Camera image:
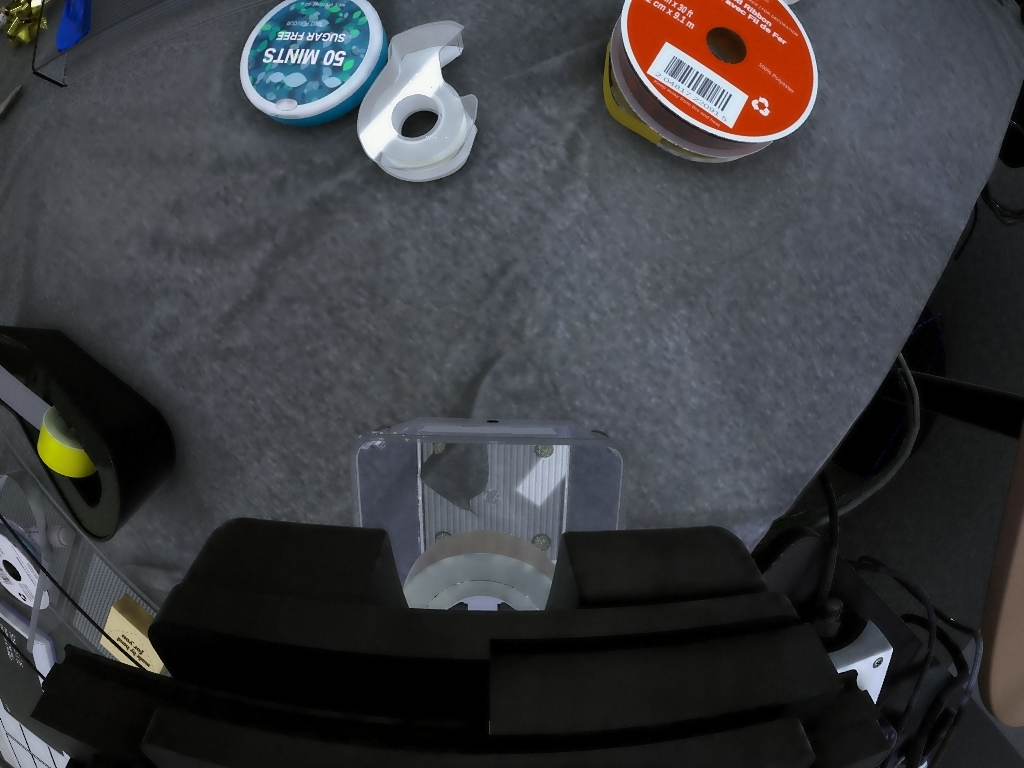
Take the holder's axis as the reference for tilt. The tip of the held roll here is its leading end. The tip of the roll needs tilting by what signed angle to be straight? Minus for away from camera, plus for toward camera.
+3°

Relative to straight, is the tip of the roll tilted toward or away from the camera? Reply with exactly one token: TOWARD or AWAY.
AWAY
